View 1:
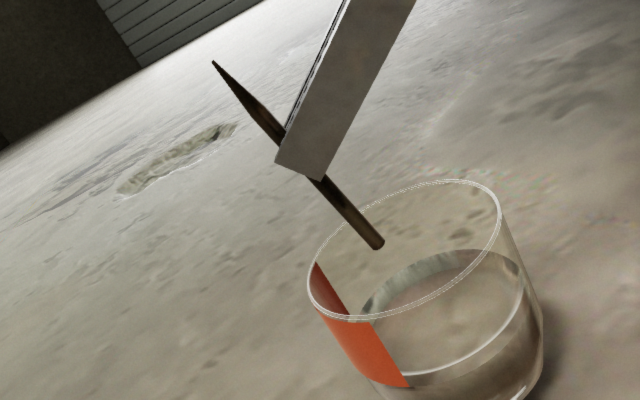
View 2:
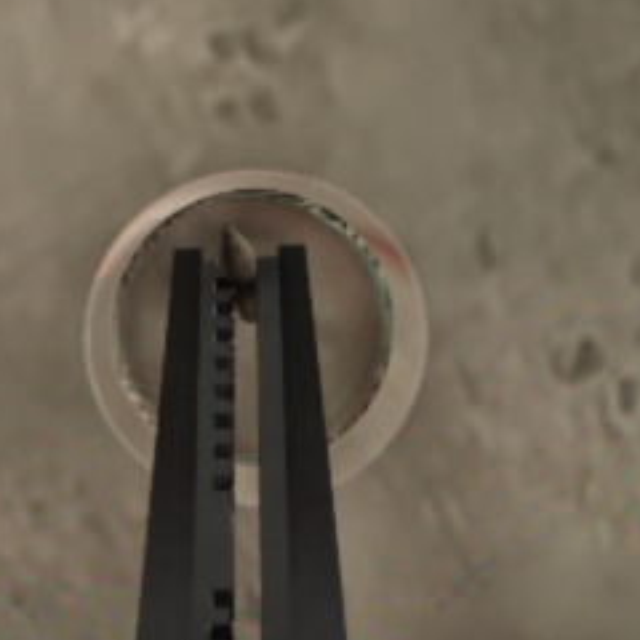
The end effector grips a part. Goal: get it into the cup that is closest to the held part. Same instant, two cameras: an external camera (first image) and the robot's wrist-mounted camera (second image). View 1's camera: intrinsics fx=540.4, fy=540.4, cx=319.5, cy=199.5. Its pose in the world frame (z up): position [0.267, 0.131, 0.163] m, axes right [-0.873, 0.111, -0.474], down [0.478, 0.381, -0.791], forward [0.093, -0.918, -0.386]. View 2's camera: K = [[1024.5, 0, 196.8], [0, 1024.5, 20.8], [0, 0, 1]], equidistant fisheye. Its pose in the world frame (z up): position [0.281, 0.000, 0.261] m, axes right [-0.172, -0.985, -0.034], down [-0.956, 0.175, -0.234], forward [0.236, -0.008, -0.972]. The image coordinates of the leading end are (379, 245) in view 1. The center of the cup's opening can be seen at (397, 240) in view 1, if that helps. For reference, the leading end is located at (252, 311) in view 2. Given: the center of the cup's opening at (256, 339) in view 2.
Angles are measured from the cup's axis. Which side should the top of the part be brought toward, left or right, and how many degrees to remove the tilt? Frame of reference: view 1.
Right, 11°

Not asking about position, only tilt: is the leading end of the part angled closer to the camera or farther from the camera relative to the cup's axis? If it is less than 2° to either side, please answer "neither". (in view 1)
neither

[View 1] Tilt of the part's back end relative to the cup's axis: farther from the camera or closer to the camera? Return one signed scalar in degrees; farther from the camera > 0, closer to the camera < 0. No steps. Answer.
-1
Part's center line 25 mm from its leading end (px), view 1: (324, 184)
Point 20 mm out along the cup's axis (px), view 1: (365, 183)
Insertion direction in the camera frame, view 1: [0.47, 0.79, 0.39]
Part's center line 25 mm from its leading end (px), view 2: (245, 288)
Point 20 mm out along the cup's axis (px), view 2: (259, 349)
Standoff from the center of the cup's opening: 1.4 mm
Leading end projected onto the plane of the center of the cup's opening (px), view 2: (252, 310)
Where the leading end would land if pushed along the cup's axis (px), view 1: (381, 248)

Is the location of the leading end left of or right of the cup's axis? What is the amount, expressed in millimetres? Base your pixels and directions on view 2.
0.8 mm left

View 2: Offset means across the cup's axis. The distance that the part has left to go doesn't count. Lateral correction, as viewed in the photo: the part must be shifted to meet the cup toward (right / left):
Right

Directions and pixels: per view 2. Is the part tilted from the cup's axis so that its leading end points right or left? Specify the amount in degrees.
3° right

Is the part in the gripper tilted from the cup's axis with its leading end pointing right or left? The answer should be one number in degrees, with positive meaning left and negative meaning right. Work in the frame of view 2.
-3

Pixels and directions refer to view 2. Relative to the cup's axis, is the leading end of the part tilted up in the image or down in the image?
Down
